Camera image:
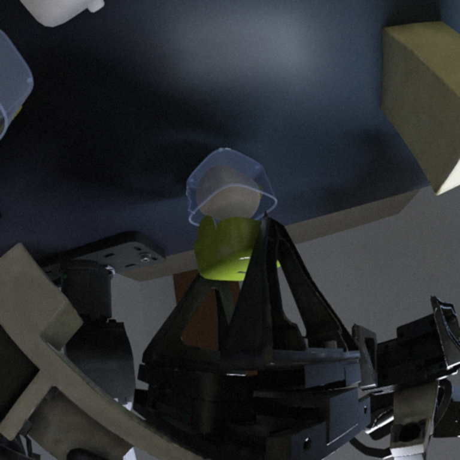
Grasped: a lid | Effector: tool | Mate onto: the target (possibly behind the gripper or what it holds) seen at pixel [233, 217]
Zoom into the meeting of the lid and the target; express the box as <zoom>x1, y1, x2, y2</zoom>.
<zoom>170, 190, 270, 290</zoom>
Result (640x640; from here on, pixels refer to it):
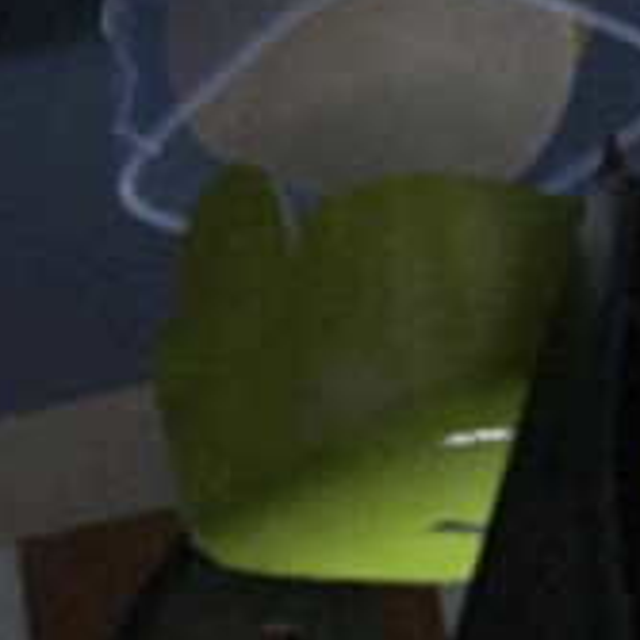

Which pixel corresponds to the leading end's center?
[415, 221]

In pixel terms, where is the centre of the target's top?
[406, 177]

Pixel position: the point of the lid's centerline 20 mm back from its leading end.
[453, 415]

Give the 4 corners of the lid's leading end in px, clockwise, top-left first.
[189, 195], [244, 146], [606, 243], [548, 279]

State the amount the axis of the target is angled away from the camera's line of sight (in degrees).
62.3

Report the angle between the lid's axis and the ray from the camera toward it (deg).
62.5

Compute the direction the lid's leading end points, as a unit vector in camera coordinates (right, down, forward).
[-0.16, -0.88, 0.44]

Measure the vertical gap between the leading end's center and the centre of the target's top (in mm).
2.8

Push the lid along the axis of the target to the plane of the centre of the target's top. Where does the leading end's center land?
[409, 196]

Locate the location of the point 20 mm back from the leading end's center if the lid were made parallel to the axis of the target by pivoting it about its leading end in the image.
[459, 416]

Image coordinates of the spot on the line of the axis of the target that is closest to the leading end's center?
[412, 203]

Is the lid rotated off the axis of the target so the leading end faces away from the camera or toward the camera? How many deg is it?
1.6° away

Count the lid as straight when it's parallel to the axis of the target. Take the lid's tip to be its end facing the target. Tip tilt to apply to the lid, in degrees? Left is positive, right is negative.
+1.6°

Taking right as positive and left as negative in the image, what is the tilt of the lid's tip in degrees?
1.6°

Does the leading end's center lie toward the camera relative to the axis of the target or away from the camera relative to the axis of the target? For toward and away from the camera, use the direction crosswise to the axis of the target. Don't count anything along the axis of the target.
away

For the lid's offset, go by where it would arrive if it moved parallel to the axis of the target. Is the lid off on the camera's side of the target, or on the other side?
the other side
